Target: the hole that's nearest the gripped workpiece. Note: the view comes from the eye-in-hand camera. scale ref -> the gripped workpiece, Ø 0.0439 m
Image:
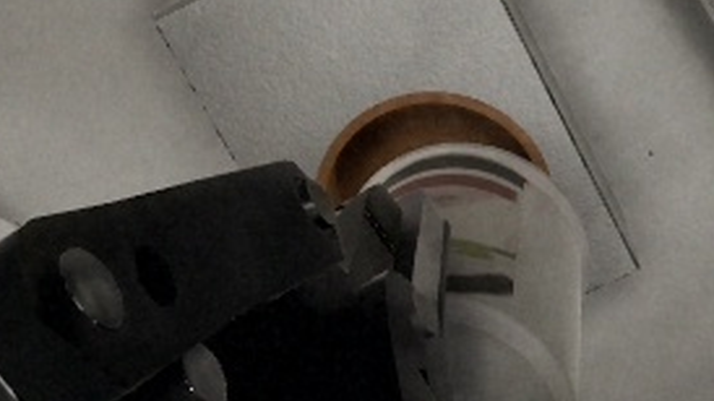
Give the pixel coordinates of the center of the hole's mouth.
(433, 207)
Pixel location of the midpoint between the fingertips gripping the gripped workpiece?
(458, 357)
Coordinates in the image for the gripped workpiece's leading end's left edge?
(341, 247)
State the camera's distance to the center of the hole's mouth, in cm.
26.2 cm
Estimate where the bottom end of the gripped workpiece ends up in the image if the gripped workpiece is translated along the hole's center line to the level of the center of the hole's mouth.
(464, 184)
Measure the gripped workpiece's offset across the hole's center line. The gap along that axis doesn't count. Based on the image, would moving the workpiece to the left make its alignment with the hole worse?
No
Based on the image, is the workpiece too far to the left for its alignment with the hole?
No
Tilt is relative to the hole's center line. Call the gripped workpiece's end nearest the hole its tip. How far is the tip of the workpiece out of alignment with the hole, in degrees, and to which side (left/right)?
4.5 degrees, right
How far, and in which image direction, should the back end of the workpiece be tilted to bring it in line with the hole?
4.5° to the right
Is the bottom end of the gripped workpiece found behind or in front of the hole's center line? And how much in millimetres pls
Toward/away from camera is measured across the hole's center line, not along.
In front, 5.2 mm
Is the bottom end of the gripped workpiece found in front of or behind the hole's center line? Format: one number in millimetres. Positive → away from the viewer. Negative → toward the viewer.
-5.2
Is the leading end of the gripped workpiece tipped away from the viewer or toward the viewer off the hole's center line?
Toward
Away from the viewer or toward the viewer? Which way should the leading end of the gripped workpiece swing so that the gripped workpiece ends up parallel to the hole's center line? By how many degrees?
Away, 2.7°
